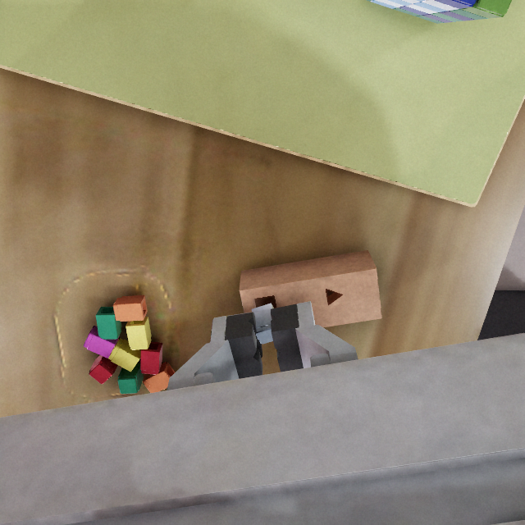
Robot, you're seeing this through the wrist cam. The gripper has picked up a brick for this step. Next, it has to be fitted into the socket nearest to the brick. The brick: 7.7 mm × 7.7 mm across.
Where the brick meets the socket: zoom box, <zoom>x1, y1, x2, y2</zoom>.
<zoom>220, 250, 320, 350</zoom>
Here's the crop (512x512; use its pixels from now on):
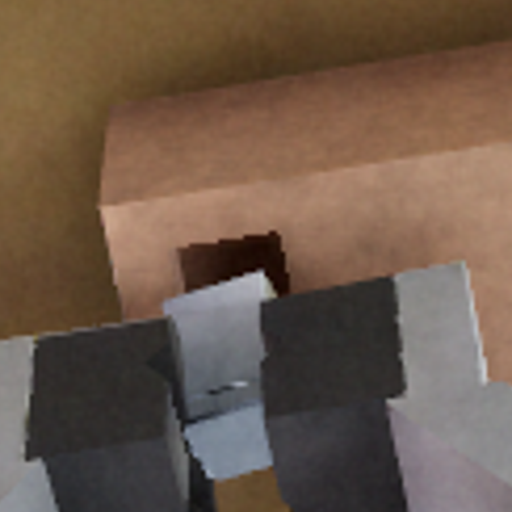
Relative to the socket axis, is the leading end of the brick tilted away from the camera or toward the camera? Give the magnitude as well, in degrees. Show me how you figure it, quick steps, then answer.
If it were straight, the brick would be seen about 27° from end-on
It's seen about 50° from end-on
Its rear end leans 50 - 27 = 23° away from the camera, so its leading end points toward the camera
Final answer: toward, 23°
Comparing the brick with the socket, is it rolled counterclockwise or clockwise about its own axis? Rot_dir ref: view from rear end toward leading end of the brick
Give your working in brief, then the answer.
Across its leading end, its midline runs from [182, 331] to [281, 300]
Matched to the socket, that would run from [178, 324] to [283, 307]
So it's rolled about 12° counterclockwise
Final answer: counterclockwise
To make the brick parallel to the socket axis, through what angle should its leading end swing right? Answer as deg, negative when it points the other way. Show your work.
Leading end at [231, 316]
10 mm back along its center line: [241, 426]
If it were straight, that would be at [230, 381]
The difference has a component of 11.0 px right
At about 14.42 px/mm, that's 11.0 / 14.42 = 0.8 mm
Its rear end leans asin(0.8 / 10) = 5° that way, so its leading end points left
Final answer: +5
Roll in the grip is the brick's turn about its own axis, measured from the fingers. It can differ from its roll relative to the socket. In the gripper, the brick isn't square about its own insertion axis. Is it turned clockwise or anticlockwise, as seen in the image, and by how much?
anticlockwise, 11°
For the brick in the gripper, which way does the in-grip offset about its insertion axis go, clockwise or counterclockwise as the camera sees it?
counterclockwise
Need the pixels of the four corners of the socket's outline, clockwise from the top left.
[166, 249], [279, 231], [298, 332], [187, 349]
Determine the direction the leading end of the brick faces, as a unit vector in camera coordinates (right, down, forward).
[-0.07, -0.71, 0.71]
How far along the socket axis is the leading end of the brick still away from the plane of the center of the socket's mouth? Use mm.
4.0 mm
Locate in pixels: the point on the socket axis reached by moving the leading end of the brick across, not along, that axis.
[232, 315]
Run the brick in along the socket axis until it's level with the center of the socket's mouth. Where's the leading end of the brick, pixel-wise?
[231, 291]
